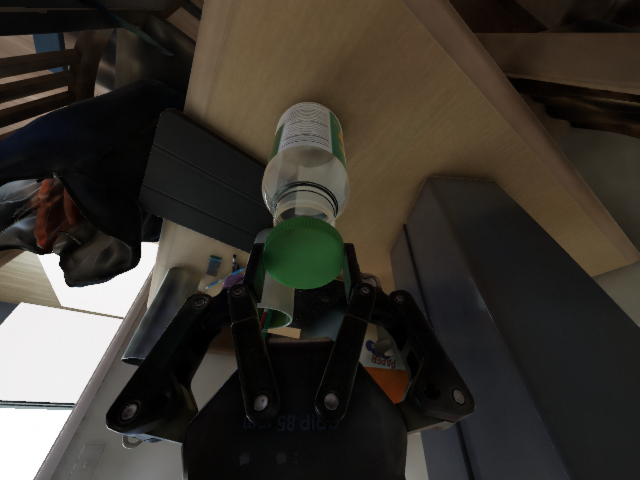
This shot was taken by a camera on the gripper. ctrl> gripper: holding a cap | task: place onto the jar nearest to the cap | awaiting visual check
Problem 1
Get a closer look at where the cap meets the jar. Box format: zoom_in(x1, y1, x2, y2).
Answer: zoom_in(240, 170, 380, 310)
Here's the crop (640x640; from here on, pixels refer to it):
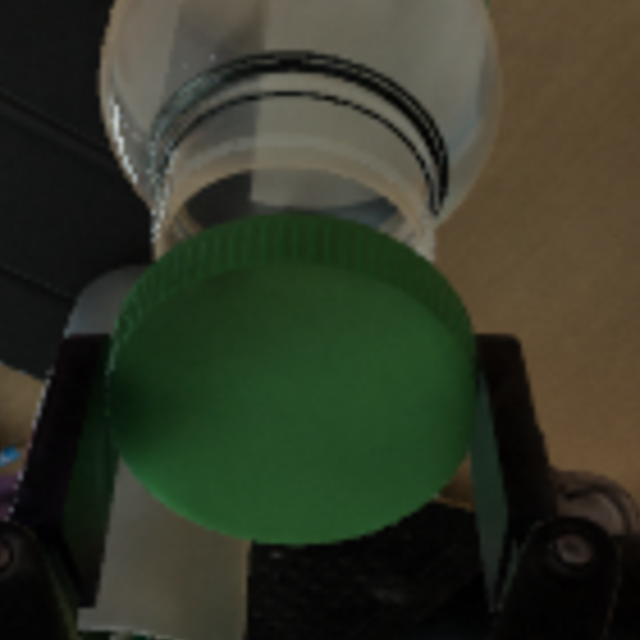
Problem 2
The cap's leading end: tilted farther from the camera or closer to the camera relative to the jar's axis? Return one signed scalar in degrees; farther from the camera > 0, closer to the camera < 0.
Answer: +14
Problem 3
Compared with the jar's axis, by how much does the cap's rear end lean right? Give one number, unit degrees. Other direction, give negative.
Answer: 0
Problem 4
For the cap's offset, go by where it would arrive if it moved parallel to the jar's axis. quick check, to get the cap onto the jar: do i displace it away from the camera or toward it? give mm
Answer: toward the camera, 4 mm
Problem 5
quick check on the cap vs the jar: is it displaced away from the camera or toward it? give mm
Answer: away from the camera, 4 mm
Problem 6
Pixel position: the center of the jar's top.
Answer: [292, 265]
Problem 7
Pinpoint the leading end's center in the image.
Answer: [295, 371]
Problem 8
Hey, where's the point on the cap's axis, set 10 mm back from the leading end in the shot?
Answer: [294, 411]
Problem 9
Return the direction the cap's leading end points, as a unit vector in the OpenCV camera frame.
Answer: [-0.03, -0.58, 0.81]
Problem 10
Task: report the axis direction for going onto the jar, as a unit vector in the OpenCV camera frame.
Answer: [0.00, -0.76, 0.65]
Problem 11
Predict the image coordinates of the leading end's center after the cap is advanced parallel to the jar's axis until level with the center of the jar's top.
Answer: [300, 280]
